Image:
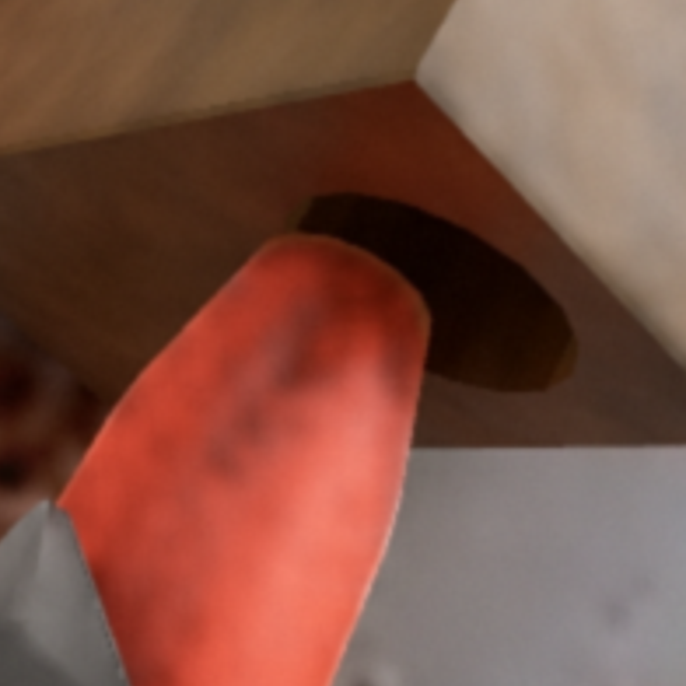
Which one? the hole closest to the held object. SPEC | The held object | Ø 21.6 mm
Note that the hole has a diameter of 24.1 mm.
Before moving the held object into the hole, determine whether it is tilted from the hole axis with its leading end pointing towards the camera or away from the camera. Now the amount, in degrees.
4.2° away

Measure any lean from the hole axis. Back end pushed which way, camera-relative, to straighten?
Away from the camera.

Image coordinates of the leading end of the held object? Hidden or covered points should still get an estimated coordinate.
(343,294)

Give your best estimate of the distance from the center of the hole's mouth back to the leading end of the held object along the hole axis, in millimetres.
4

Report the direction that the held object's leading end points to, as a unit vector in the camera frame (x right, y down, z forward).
[0.36, -0.72, 0.59]

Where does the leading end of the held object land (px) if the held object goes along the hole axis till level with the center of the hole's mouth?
(367,250)

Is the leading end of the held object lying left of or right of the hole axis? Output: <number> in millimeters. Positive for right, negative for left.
-6

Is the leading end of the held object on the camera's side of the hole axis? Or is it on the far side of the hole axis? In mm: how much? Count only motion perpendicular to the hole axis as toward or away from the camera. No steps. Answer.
2 mm to the camera's side

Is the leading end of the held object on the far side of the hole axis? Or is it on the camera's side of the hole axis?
Camera's side

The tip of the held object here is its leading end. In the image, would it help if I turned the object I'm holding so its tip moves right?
Yes

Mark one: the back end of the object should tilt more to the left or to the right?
left

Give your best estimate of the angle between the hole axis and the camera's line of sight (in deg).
63.7

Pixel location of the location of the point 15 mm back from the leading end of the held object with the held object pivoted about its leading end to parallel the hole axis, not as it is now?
(248,465)

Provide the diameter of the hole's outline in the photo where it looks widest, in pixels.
323

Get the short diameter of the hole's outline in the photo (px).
144

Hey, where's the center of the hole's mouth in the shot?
(428,296)
